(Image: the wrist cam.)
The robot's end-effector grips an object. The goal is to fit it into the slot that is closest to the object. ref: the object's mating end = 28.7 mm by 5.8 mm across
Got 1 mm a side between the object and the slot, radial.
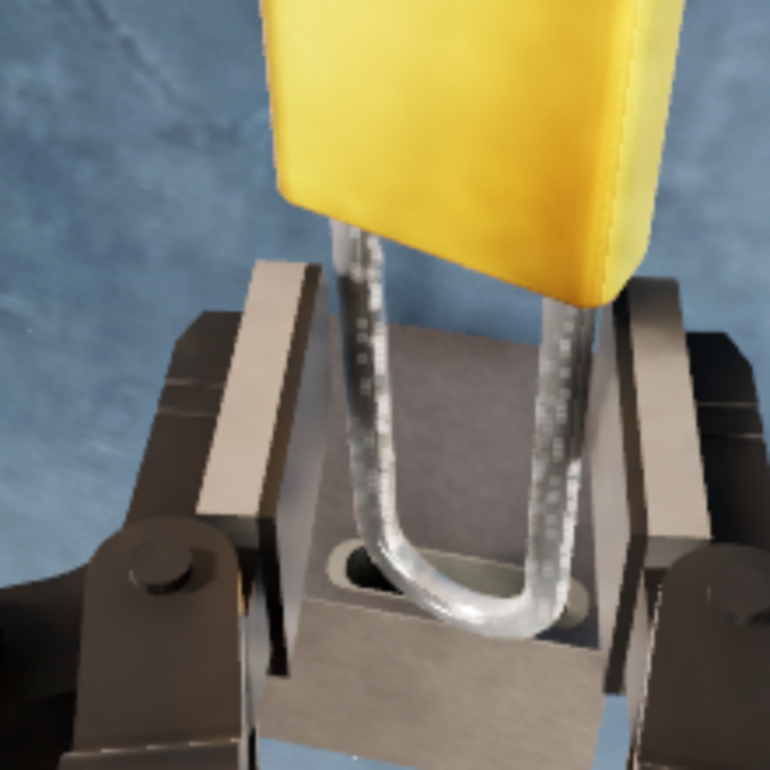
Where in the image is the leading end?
(458, 617)
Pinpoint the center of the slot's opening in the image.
(457, 581)
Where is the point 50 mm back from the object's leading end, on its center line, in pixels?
(467, 339)
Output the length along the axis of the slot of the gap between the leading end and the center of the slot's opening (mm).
2 mm
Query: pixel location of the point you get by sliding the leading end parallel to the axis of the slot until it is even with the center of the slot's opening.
(457, 628)
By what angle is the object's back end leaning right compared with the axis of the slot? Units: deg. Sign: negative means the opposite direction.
-1
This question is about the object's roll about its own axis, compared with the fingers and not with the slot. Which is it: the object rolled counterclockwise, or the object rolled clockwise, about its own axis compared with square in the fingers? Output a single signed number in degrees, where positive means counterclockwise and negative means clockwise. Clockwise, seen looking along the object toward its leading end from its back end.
-26
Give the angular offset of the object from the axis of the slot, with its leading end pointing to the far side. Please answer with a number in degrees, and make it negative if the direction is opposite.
1
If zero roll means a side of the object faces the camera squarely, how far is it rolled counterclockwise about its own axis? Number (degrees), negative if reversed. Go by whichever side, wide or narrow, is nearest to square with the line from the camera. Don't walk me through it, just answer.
-27
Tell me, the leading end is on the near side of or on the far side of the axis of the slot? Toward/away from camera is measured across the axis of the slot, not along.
near side
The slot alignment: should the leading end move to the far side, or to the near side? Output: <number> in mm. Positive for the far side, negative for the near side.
8
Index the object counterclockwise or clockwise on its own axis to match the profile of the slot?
counterclockwise
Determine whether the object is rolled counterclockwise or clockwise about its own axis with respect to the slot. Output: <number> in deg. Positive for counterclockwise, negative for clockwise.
-17
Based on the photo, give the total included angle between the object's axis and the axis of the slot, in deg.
1°
